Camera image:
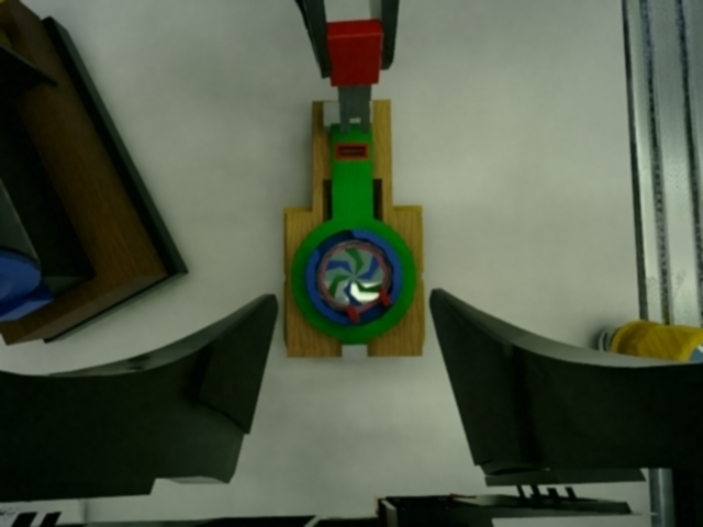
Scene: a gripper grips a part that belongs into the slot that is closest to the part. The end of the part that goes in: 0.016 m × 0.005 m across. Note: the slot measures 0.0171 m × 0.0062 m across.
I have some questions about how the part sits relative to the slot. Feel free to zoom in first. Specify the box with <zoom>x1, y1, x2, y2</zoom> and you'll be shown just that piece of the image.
<zoom>250, 10, 470, 230</zoom>
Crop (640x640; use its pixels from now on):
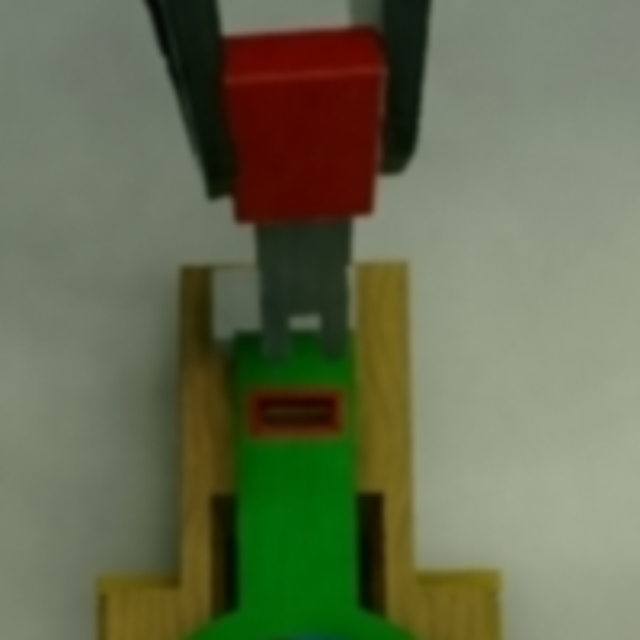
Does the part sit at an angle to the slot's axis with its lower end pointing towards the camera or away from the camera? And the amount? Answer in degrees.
17° towards
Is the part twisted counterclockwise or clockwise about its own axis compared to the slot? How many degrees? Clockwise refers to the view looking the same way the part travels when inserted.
3° counterclockwise
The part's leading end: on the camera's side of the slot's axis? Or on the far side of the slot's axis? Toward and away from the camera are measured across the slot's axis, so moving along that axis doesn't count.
Camera's side
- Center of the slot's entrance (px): [295, 412]
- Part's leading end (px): [305, 360]
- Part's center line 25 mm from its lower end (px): [303, 240]
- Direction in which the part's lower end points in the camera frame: [0.02, 0.34, 0.94]
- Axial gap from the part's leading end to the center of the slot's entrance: 31.5 mm
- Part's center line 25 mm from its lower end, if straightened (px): [305, 279]
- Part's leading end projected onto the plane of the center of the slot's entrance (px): [304, 431]
